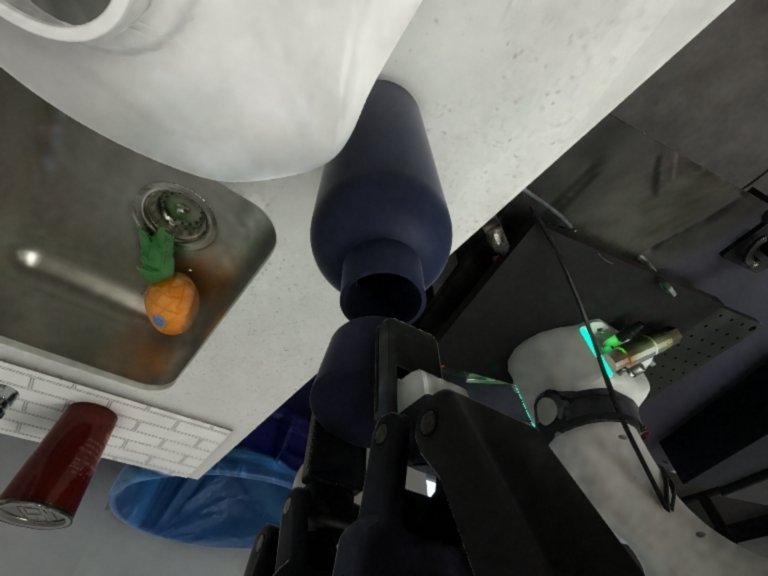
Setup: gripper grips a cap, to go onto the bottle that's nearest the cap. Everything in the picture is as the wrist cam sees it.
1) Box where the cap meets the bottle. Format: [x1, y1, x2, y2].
[260, 200, 530, 470]
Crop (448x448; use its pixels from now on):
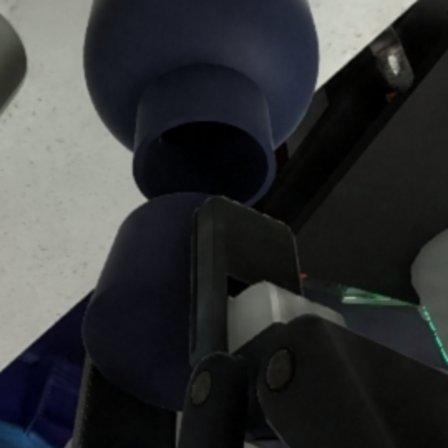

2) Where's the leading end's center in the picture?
(201, 259)

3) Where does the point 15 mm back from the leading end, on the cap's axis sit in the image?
(190, 307)

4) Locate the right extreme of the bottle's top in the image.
(276, 168)

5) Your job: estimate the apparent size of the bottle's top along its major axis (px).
143

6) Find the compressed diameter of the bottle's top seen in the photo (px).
103

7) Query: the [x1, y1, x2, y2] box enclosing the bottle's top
[132, 114, 275, 218]

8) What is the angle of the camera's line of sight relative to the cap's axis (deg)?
45

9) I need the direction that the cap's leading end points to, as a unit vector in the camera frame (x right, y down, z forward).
[0.15, -0.56, 0.82]

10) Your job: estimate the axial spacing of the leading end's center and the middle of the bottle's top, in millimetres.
20.2

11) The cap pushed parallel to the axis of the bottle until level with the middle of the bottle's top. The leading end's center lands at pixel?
(200, 199)

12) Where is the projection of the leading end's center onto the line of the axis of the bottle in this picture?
(206, 231)

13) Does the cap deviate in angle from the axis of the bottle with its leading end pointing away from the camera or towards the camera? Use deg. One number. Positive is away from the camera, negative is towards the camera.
7

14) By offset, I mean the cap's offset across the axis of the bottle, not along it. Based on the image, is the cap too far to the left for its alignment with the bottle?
Yes

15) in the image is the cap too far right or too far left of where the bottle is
too far left

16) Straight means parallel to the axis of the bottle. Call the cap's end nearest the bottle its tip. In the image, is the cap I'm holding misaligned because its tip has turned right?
Yes

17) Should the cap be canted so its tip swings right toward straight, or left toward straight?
Left

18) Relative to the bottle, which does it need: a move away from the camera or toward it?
toward

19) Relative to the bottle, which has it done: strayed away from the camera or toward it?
away

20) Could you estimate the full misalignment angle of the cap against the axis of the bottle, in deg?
12
